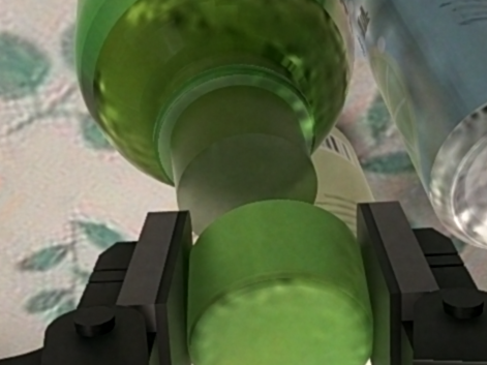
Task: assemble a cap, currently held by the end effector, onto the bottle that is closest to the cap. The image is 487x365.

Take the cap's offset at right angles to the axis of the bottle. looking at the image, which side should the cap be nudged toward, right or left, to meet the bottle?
left
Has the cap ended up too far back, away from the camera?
Yes
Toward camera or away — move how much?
1.9 mm toward the camera.
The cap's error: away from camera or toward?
Away from the camera.
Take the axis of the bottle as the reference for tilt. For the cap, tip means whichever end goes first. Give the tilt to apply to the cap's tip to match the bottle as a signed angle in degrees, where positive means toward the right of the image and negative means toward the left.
-5.5°
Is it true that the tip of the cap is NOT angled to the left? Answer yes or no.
yes
